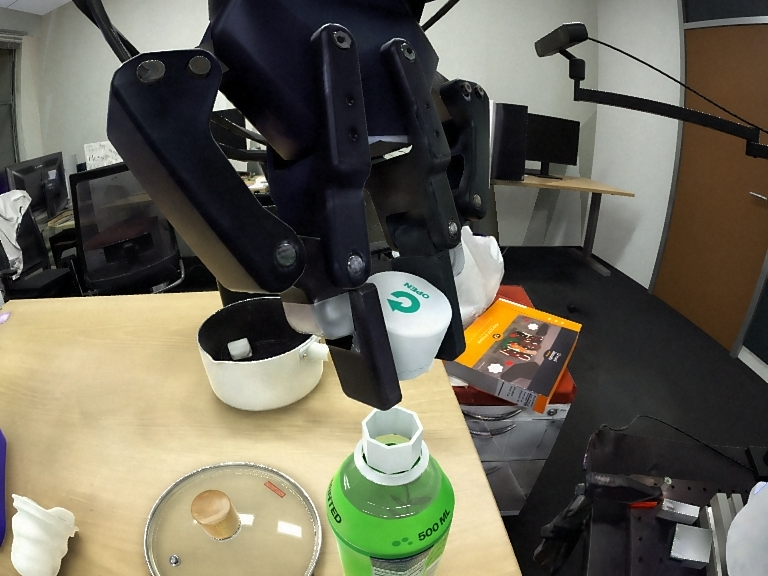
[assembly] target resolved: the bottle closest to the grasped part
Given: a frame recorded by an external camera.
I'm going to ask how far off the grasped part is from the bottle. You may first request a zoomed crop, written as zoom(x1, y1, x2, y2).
zoom(290, 220, 520, 450)
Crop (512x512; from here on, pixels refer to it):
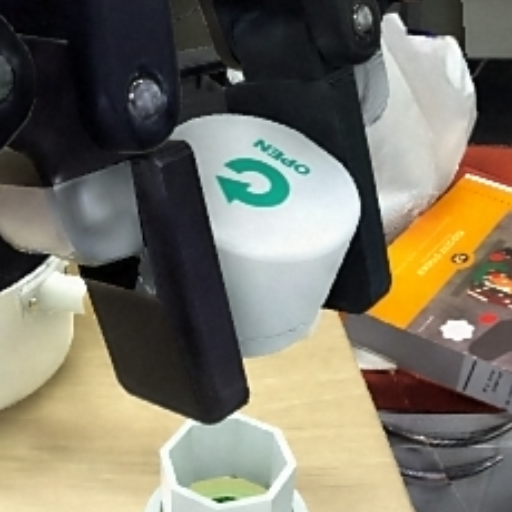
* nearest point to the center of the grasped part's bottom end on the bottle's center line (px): [231, 280]
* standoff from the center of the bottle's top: 39 mm
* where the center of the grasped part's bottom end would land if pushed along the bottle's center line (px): [222, 457]

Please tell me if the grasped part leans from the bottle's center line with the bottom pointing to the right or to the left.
left
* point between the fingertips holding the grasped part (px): [265, 347]

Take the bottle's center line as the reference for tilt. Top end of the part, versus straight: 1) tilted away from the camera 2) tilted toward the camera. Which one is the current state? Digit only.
2

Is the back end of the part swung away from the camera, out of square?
No
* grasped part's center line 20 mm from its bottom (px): [258, 181]
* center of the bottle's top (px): [227, 458]
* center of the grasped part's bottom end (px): [225, 280]
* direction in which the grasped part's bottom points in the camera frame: [-0.21, 0.77, 0.60]
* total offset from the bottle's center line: 1 mm
